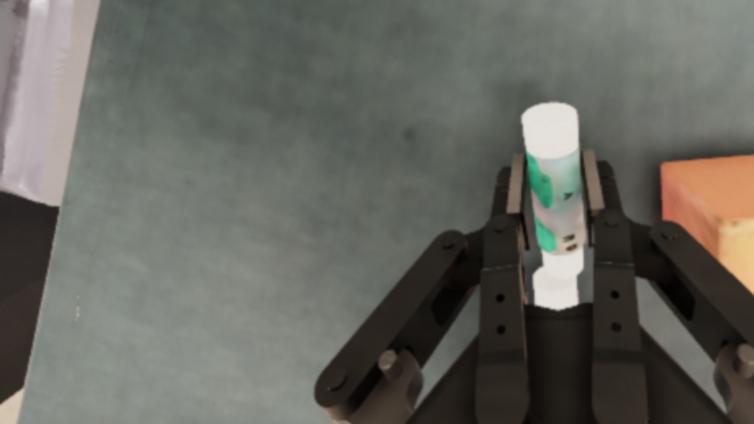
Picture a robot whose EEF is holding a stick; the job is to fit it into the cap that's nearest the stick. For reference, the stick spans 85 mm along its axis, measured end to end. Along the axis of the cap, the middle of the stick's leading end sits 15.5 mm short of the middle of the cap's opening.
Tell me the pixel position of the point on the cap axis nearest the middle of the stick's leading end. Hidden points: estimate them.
[552, 251]
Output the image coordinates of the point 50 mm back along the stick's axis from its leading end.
[555, 182]
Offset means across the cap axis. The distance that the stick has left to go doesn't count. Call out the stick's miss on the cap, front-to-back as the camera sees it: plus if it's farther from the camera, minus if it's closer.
-11.3 mm
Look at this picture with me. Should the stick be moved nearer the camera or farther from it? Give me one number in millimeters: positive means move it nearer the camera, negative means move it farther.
-11.3 mm
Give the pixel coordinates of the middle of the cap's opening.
[554, 276]
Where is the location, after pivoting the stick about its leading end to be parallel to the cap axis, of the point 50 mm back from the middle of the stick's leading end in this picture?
[557, 170]
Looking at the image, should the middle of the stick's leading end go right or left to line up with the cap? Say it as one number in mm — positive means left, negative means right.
5.2
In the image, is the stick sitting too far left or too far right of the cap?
Right
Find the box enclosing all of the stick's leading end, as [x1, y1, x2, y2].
[543, 248, 583, 279]
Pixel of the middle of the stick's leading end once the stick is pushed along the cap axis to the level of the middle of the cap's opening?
[565, 290]
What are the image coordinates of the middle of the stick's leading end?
[563, 263]
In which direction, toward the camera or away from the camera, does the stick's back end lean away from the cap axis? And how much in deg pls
toward, 12°
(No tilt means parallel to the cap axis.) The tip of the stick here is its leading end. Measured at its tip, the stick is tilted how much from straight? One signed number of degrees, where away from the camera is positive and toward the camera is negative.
+12°
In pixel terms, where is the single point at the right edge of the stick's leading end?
[583, 261]
